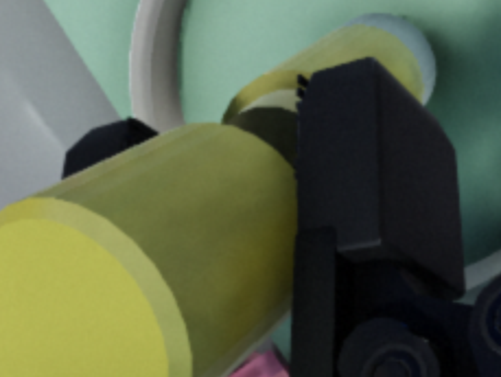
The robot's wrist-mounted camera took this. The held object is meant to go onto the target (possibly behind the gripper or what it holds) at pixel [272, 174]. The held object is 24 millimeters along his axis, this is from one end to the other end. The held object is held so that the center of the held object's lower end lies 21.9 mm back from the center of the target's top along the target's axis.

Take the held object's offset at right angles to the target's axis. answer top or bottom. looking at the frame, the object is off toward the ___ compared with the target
top
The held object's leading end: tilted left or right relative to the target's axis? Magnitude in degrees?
9 degrees right
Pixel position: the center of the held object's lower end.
(219, 229)
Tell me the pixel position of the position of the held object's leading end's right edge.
(321, 248)
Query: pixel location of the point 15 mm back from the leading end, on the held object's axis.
(129, 291)
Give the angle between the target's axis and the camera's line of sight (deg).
24
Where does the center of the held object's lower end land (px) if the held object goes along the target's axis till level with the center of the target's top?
(285, 164)
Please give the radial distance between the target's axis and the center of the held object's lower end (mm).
2.1
